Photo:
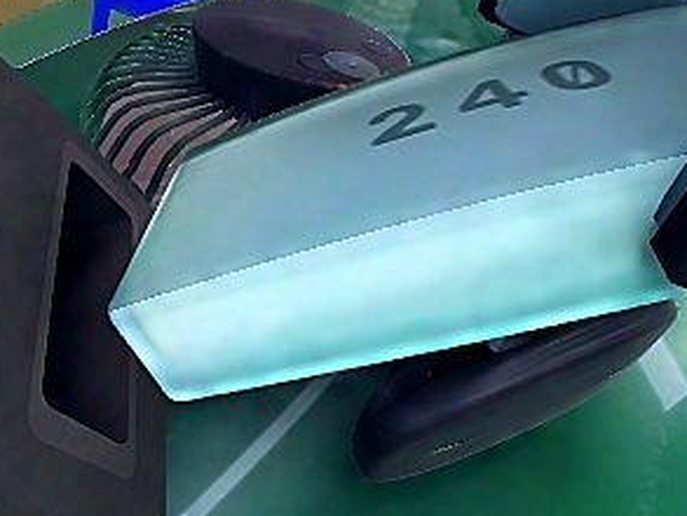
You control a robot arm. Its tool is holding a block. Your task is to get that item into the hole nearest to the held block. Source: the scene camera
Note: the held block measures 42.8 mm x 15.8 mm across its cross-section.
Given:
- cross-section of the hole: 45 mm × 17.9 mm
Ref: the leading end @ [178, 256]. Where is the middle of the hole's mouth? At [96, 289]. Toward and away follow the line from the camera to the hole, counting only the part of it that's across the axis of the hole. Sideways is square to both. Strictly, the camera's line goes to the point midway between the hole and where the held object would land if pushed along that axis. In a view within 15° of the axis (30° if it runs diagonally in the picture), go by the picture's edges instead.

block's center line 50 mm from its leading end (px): [540, 148]
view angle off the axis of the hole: 59°
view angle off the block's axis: 64°
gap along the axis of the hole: 14.1 mm
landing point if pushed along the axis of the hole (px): [97, 290]
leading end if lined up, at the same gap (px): [176, 255]
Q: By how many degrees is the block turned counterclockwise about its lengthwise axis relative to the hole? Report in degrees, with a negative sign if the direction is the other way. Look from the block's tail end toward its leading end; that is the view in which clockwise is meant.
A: -19
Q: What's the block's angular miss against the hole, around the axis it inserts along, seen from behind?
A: 19 degrees clockwise
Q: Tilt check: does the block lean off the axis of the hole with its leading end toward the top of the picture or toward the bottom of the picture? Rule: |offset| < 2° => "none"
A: up
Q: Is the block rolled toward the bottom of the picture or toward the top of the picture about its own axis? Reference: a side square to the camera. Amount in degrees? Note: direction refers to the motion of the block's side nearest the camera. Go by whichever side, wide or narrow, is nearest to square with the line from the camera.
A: down, 27°
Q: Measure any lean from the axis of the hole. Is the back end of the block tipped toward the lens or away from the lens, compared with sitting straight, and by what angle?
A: Toward the lens, 4°
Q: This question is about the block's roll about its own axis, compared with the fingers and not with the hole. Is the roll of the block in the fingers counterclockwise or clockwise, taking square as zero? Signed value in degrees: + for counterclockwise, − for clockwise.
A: -11
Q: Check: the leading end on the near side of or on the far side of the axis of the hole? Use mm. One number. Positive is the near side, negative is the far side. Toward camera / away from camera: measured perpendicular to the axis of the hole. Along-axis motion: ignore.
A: -0.1
